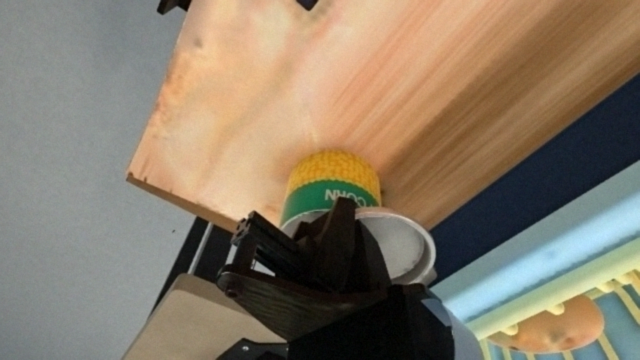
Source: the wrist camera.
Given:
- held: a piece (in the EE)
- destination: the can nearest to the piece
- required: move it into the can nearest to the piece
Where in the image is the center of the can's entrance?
(329, 248)
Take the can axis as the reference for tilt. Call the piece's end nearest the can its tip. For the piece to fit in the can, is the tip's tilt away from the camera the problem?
Yes
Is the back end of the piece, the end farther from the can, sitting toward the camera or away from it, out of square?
Toward the camera
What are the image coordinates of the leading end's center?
(371, 245)
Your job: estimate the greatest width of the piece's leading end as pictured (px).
104 px
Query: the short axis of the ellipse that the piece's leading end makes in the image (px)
73 px
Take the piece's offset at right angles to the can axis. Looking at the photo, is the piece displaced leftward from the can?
No
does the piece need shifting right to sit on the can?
no
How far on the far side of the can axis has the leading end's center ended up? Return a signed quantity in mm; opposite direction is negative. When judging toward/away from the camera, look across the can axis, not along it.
-8
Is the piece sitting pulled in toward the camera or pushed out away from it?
Pulled in toward the camera, 8 mm.
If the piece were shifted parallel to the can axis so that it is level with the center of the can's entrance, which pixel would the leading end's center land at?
(371, 240)
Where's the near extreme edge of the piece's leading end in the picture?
(374, 205)
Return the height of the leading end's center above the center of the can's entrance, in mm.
3 mm
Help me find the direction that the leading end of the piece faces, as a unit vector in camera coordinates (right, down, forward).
[0.06, -0.59, 0.81]
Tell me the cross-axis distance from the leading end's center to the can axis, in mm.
24 mm
